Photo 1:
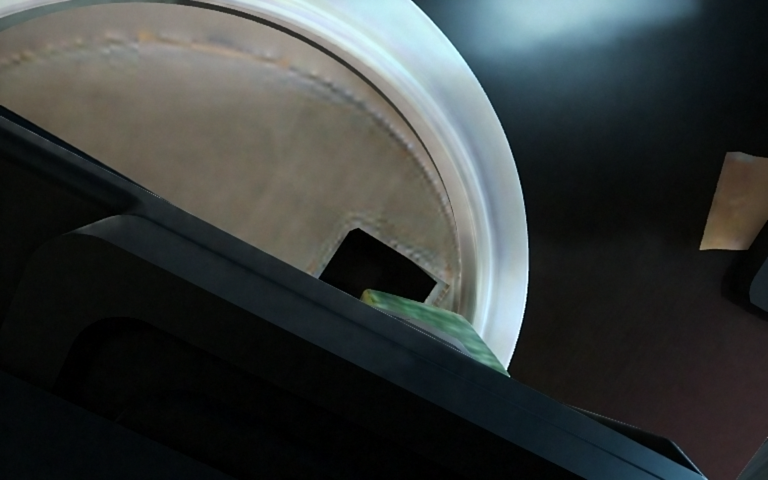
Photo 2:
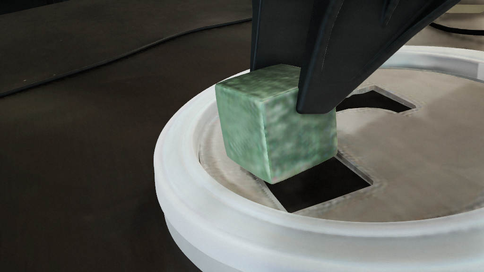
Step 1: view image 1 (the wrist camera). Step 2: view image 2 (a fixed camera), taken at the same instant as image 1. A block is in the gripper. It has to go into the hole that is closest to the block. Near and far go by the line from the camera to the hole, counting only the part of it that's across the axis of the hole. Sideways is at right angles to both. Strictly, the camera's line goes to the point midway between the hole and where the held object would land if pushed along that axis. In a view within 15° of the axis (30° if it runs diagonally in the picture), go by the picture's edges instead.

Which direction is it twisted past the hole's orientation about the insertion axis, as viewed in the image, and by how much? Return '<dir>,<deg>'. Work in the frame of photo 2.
counterclockwise,12.7
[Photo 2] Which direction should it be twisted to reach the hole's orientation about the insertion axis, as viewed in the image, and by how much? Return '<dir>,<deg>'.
clockwise,12.7
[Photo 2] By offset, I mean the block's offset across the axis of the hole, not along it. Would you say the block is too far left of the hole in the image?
Yes
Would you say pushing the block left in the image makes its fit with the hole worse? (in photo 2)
Yes
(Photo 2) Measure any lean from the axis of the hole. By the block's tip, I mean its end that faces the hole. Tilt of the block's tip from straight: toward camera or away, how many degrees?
Toward, 3.4°
